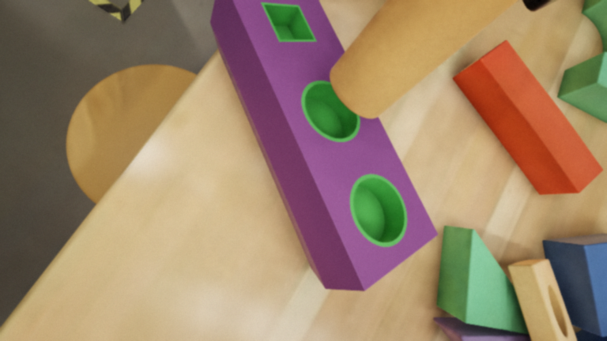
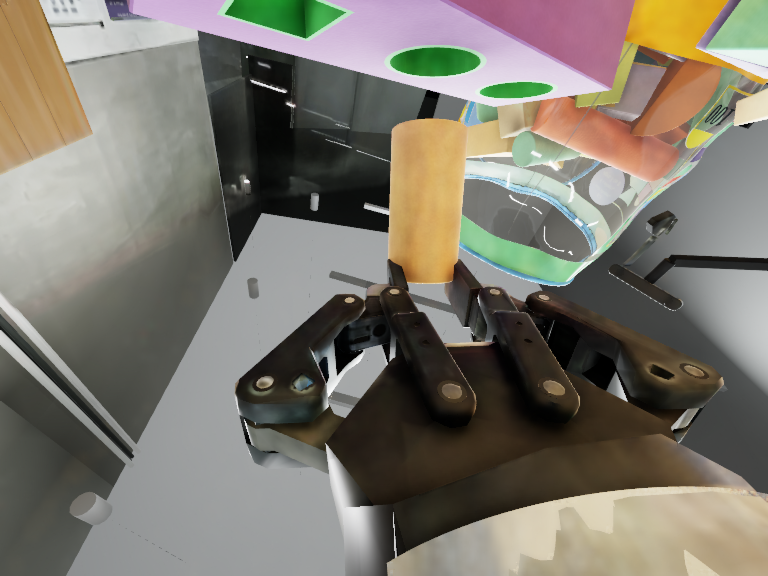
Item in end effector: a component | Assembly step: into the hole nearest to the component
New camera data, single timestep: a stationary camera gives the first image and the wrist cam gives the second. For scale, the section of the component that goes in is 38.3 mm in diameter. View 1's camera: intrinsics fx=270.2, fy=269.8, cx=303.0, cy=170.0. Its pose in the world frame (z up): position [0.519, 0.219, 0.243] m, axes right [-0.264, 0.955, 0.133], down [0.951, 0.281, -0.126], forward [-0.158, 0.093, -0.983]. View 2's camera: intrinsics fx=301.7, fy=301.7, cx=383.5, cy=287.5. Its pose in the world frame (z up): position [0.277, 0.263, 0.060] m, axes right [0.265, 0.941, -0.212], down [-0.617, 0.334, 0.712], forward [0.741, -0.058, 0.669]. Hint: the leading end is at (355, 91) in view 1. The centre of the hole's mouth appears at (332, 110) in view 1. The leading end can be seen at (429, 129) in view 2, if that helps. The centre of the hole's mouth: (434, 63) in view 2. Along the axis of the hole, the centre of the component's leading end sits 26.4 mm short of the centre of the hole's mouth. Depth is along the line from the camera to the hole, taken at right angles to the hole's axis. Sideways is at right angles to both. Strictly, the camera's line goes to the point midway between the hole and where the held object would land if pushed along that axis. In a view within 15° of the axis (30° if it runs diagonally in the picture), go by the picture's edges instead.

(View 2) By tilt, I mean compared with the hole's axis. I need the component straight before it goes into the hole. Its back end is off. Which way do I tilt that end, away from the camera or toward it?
Away from the camera.
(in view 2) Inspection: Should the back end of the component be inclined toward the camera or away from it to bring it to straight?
The back end should be inclined 8° away from the camera.
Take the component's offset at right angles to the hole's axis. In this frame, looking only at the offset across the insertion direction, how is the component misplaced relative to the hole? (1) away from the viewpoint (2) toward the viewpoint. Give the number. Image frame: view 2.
1
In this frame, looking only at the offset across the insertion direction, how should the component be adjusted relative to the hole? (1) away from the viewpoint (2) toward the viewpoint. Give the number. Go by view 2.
2
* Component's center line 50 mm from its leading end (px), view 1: (430, 16)
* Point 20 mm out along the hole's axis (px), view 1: (350, 93)
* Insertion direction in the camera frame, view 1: [-0.45, 0.34, 0.83]
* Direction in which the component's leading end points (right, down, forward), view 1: [-0.51, 0.44, 0.74]
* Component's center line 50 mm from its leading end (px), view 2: (424, 231)
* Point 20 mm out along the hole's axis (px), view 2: (430, 113)
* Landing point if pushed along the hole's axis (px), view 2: (434, 66)
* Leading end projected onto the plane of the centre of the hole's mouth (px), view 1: (331, 115)
